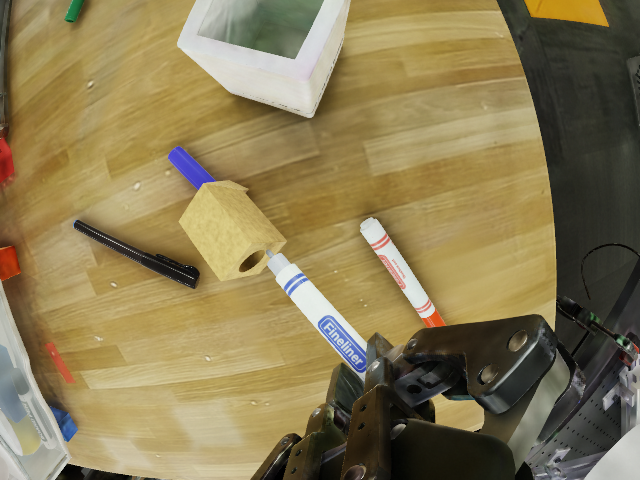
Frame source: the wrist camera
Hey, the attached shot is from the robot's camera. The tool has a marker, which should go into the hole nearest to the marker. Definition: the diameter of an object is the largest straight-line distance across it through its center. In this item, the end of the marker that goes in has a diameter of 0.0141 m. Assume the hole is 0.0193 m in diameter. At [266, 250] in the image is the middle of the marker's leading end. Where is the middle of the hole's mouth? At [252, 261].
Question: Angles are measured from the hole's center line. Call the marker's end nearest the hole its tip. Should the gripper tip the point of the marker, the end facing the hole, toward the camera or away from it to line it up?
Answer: Toward the camera
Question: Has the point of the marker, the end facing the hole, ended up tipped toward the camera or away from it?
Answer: Away from it
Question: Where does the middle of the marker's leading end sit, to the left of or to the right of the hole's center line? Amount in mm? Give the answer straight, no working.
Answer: right, 10.7 mm
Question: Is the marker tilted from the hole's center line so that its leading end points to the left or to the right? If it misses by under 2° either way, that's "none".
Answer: none
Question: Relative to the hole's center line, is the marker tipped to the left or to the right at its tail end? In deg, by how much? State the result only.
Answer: left, 1°
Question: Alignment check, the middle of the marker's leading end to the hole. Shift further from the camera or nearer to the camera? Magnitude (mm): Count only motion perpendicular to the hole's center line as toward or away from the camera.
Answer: further, 1.0 mm
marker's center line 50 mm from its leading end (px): [323, 315]
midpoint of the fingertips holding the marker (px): [370, 363]
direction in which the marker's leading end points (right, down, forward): [-0.65, -0.68, 0.33]
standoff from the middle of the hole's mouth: 0.9 mm
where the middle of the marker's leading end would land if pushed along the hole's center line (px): [265, 248]
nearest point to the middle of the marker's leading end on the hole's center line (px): [253, 262]
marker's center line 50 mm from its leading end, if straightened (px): [324, 315]
